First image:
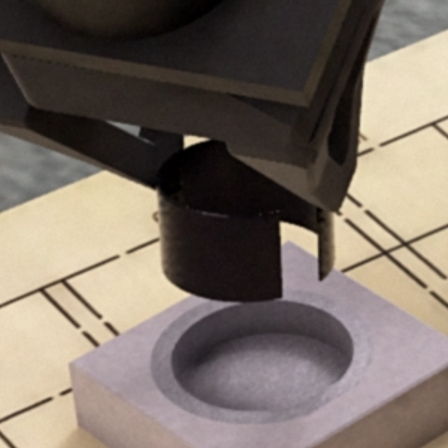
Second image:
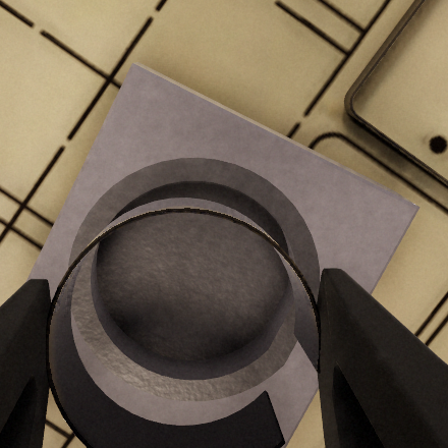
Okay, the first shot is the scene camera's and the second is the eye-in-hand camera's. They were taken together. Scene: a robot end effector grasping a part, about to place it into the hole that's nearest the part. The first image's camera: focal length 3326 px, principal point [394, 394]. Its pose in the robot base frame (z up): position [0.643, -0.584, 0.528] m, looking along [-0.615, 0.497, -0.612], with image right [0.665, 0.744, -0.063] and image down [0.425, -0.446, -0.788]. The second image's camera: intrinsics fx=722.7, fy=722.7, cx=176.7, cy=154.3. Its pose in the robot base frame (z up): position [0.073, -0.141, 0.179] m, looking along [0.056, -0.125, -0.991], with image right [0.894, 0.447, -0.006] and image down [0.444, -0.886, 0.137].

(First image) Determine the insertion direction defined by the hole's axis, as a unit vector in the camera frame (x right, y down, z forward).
[0.06, 0.79, 0.61]

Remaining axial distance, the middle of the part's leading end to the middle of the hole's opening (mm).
27.2 mm

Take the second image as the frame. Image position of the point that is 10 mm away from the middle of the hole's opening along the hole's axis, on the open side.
[194, 297]

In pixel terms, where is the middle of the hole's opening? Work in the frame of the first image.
[262, 354]

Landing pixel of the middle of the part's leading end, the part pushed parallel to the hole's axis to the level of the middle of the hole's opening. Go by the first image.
[257, 346]

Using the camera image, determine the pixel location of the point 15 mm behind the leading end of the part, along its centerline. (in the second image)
[183, 334]

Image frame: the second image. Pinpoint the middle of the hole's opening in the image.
[193, 282]

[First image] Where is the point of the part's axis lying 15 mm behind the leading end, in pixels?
[245, 206]

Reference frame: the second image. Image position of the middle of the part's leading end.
[183, 313]

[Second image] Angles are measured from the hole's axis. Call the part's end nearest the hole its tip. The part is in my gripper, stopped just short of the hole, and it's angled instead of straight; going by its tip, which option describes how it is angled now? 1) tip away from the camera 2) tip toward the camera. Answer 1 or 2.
1

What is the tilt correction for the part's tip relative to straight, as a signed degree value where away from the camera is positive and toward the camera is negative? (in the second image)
-7°

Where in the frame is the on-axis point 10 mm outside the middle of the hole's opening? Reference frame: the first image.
[258, 322]

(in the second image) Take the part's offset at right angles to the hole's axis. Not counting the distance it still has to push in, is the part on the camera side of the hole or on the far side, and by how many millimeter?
On the camera side, 2.8 mm.

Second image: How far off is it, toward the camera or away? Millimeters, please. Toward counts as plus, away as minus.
+2.8 mm

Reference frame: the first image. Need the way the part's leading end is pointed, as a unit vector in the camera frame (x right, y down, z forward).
[0.01, 0.86, 0.52]

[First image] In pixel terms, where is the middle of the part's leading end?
[248, 259]

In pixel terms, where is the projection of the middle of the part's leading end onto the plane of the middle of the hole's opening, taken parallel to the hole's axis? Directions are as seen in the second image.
[182, 270]
